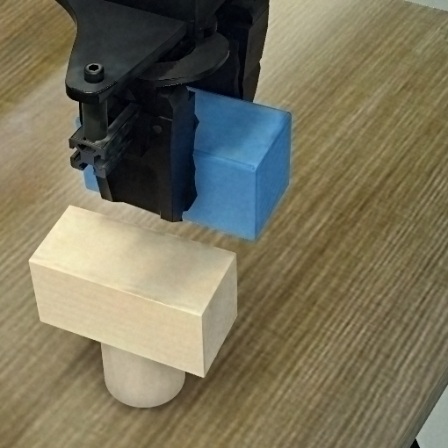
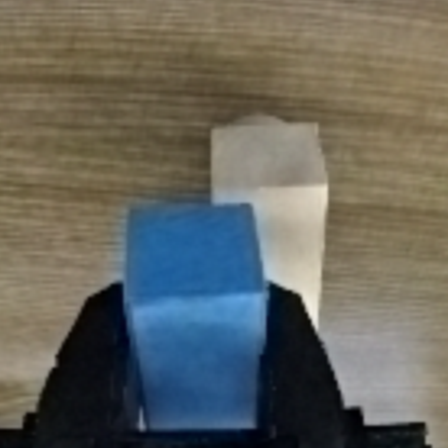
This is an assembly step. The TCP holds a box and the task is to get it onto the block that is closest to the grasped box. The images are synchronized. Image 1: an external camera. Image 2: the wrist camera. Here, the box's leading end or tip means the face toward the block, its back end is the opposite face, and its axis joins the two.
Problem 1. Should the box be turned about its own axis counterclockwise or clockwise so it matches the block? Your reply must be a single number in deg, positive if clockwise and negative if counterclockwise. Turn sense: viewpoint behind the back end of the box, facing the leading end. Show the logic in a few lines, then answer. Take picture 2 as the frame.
Across its leading end, its midline runs from (137,293) to (250,290)
Matched to the block, that would run from (137,295) to (250,289)
So it's rolled about 3° clockwise
Answer: -3
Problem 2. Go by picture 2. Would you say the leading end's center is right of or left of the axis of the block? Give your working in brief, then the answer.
Leading end at (193,292), block at (270,273)
Gap along the axis ≈ 16.2 mm
Pushed straight on, it lands at (195,249)
Its miss has a component of 74.2 px left
Scale that way ≈ 3.6 px/mm
Offset = 74.2 / 3.6 = 20.6 mm
Answer: Left
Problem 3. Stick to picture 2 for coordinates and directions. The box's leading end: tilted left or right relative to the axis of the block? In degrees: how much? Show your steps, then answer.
Leading end at (193,292)
20 mm back along its center line: (194,353)
If it were straight, that would be at (192,352)
The difference has a component of 1.8 px right
At about 4.21 px/mm, that's 1.8 / 4.21 = 0.4 mm
Its back end leans asin(0.4 / 20) = 1° that way, so its leading end points left
Answer: Left, 1°
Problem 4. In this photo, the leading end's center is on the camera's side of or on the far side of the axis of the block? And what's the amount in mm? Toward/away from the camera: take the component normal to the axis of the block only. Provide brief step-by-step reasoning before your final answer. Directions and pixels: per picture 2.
Picture 2: leading end at (193,292), block at (270,273)
Picture 1: leading end at (185,187), block at (130,256)
Let g be the gap along the axis, d the offset away from picture 2's camera, and s the offset to the right in picture 2
s ≈ -20.6 mm
In picture 2 it looks 3.4 mm out along the axis: 0.71 g + 0.7 d + 0.05 s = 3.4
In picture 1 it looks 19.0 mm across the axis (right is positive): -0.86 d - 0.5 s = 19.0
Solving: g = 16.2 mm, d = -10.1 mm
Answer: Camera's side, 10.1 mm
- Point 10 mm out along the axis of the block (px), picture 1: (129,233)
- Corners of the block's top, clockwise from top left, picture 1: (69,203), (239,253), (201,316), (24,259)
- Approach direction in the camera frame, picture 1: [0.10, 0.72, 0.68]
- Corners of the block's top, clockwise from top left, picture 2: (210,189), (329,185), (317,340), (222,344)
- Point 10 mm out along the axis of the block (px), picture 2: (272,298)
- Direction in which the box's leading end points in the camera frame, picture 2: [-0.05, -0.71, 0.70]
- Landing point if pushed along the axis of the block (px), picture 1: (186,225)
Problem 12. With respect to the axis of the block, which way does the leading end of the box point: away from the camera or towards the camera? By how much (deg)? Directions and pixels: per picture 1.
Away, 1°
